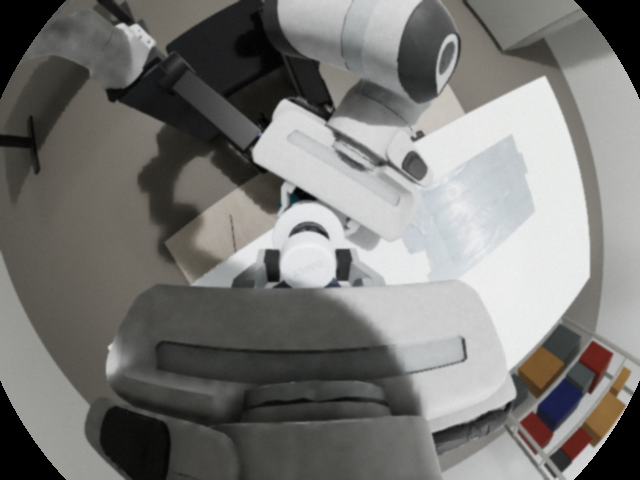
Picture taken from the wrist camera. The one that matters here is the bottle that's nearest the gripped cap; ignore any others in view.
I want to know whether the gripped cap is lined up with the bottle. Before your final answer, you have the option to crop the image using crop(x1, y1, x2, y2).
crop(250, 220, 350, 320)
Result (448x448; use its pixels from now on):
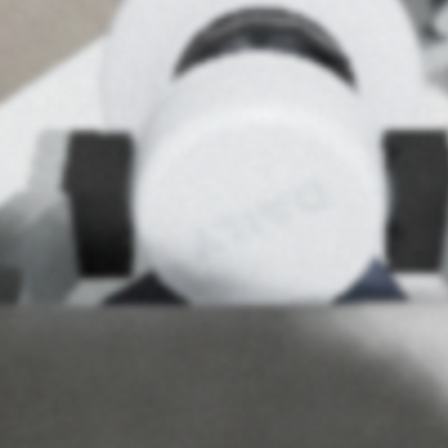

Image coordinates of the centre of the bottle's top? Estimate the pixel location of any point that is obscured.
(265, 120)

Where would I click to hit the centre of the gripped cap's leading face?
(258, 163)

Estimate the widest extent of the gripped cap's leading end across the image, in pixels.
245

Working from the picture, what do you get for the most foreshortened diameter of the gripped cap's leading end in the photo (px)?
215

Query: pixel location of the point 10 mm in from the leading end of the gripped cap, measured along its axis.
(259, 194)

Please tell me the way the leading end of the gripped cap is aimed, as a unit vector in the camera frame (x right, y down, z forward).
[-0.06, -0.42, 0.91]

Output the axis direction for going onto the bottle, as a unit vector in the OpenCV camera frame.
[-0.07, -0.19, 0.98]

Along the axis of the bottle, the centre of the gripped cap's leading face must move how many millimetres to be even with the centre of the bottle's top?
Unclear when looking along the axis: about 5 to 25 mm. A look from the side would help.

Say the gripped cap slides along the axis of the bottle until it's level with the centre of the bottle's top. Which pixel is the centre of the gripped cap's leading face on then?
(256, 145)

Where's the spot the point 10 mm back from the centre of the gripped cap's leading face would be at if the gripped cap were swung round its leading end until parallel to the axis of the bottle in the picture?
(259, 180)

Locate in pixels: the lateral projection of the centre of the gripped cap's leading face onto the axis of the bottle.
(267, 136)

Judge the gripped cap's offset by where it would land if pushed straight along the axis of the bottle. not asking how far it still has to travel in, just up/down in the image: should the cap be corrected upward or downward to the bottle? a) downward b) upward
b

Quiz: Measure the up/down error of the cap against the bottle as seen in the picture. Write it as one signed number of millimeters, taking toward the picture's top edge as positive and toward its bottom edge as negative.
-5 mm

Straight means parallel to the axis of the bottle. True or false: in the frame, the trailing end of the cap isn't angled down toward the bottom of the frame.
False
